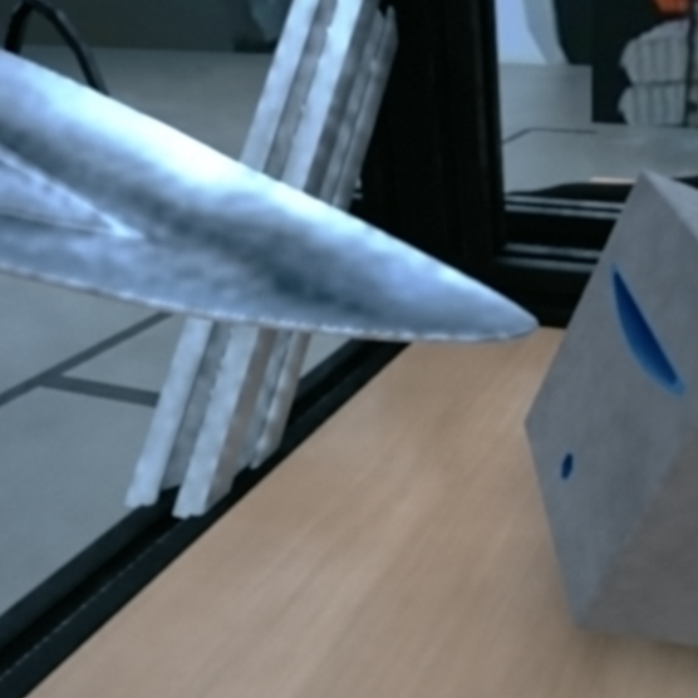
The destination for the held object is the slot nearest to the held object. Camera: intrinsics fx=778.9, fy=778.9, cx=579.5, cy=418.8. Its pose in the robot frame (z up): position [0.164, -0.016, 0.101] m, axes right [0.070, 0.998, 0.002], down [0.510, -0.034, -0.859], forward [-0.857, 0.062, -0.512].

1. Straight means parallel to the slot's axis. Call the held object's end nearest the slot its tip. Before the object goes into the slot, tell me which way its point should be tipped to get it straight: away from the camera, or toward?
Toward
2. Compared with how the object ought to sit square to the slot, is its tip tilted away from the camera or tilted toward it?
Away from the camera
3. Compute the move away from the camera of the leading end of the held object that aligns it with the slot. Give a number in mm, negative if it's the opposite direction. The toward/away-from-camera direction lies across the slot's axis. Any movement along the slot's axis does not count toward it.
-0.3
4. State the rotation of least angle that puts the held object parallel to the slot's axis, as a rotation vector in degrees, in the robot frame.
[0, -2, -5]
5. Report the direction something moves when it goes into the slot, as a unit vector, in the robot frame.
[-0.15, 0.91, -0.39]
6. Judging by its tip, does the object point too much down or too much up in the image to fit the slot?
up
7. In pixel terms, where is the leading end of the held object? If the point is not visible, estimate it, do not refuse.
(537, 324)
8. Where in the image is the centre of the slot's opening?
(636, 331)
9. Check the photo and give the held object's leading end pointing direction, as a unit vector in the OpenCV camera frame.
[0.87, 0.17, 0.46]
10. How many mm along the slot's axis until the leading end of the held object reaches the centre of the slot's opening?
14.3 mm
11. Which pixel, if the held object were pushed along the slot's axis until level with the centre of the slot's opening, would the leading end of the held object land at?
(629, 352)
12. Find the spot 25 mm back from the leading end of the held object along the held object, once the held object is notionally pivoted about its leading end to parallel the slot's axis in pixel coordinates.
(350, 269)
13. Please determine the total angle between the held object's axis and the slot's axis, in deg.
5
